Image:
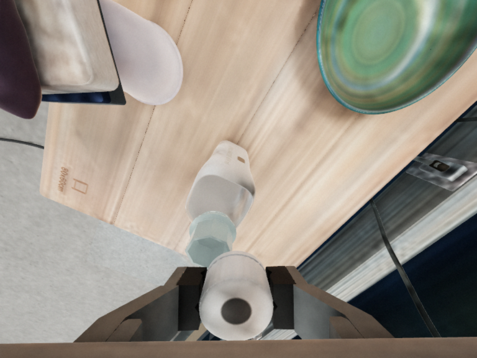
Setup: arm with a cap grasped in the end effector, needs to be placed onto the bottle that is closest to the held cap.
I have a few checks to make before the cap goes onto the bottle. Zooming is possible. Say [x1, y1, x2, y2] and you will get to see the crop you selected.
[180, 188, 350, 358]
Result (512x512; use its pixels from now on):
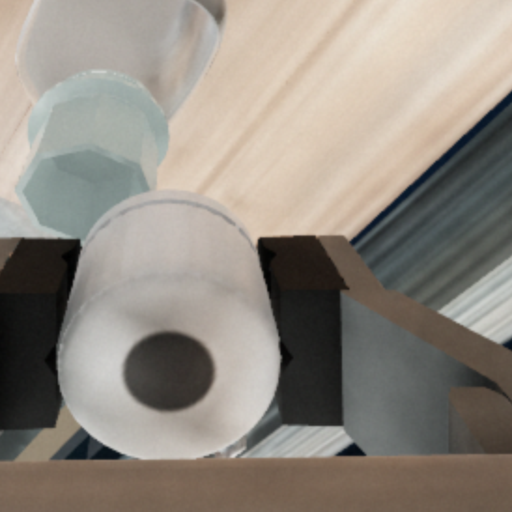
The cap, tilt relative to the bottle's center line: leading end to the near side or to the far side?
Far side
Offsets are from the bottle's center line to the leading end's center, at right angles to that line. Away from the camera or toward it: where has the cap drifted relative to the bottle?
Away from it
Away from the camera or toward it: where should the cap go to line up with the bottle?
Toward it
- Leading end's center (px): (169, 270)
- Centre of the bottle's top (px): (85, 197)
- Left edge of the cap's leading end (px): (79, 261)
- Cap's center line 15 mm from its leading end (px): (168, 354)
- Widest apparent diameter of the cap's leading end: 180 px
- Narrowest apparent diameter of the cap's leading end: 160 px
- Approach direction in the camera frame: [0.00, -0.38, 0.93]
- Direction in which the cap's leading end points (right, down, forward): [-0.01, -0.15, 0.99]
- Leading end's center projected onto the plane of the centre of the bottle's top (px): (169, 226)
